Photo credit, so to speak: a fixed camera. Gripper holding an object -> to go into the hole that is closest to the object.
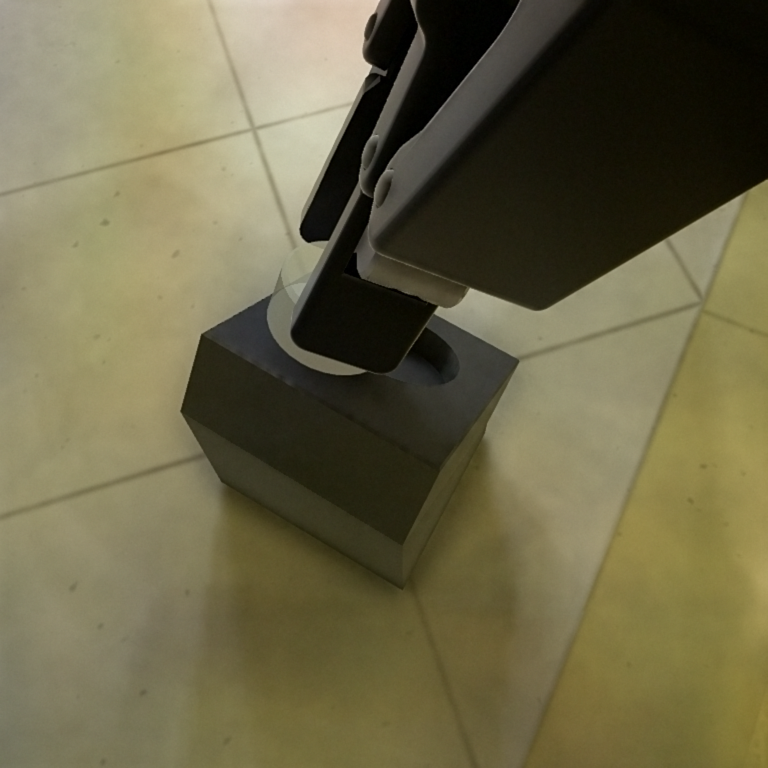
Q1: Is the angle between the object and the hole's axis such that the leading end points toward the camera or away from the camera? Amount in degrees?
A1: away, 13°
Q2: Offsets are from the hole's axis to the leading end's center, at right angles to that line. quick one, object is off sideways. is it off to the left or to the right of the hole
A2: to the left
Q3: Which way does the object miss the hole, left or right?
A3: left
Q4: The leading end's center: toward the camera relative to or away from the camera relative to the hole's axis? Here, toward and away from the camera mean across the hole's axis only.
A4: toward
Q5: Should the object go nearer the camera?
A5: No
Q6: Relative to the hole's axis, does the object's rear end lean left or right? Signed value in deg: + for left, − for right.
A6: -3
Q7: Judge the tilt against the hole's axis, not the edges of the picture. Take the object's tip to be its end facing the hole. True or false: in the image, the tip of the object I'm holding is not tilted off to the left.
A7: False
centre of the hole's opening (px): [400, 345]
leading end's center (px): [328, 326]
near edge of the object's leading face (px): [309, 367]
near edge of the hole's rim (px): [390, 377]
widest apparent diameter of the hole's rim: 129 px
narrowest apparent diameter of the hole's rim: 61 px
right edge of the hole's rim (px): [459, 369]
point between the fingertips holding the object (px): [342, 296]
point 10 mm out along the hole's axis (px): [415, 310]
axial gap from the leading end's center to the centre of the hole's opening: 6.1 mm
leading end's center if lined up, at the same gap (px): [409, 324]
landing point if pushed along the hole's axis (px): [320, 349]
